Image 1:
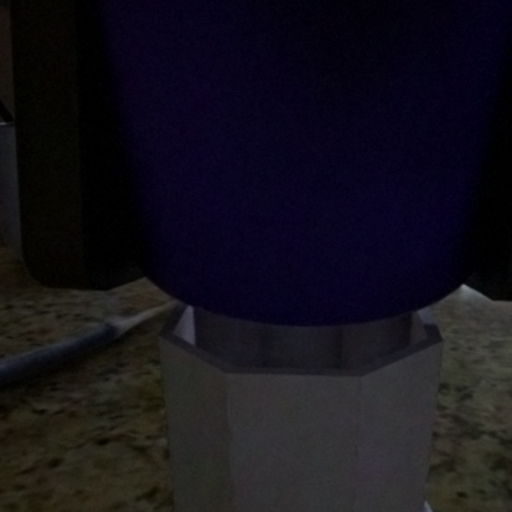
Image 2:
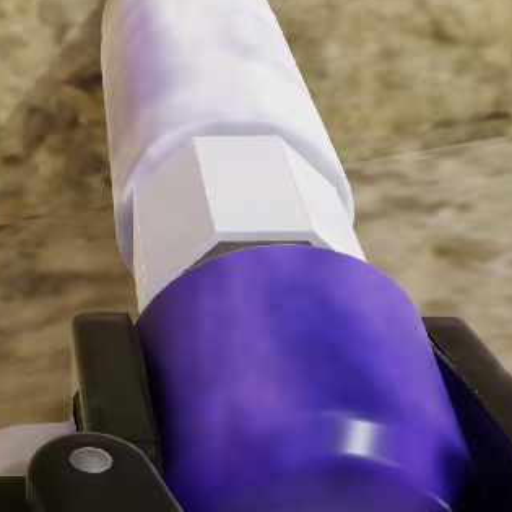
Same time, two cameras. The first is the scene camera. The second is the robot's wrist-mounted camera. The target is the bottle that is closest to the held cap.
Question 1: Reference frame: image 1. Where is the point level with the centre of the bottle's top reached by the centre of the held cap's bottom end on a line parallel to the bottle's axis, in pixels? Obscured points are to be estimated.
[301, 310]

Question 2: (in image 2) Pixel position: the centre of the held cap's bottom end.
[270, 349]

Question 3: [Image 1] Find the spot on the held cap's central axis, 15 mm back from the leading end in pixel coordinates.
[307, 103]

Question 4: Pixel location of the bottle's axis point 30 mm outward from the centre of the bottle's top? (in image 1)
[304, 5]

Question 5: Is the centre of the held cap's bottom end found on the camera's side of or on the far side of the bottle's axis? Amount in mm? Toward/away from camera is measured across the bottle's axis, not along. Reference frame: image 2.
2 mm to the camera's side

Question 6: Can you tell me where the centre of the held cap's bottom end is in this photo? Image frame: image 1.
[302, 249]

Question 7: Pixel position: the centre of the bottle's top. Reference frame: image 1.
[300, 316]

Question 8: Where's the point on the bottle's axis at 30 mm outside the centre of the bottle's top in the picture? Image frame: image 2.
[302, 489]

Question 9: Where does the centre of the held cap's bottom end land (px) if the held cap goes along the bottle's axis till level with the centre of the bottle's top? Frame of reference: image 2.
[261, 316]

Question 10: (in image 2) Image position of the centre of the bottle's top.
[261, 328]

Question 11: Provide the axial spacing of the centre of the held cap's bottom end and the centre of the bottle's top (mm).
7

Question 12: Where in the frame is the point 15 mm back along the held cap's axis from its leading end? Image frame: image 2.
[293, 445]

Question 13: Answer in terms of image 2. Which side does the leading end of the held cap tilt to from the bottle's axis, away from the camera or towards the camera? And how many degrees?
10° towards

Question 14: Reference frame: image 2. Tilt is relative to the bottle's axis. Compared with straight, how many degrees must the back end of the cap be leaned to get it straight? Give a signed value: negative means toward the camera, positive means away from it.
-10°

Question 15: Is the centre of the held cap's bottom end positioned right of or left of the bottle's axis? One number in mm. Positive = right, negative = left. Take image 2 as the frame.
0

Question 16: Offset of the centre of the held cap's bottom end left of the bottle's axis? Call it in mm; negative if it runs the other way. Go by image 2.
0

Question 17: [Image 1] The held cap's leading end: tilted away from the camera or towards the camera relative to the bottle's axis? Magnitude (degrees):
10° away

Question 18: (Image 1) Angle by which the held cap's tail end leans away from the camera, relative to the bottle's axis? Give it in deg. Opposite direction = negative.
-10
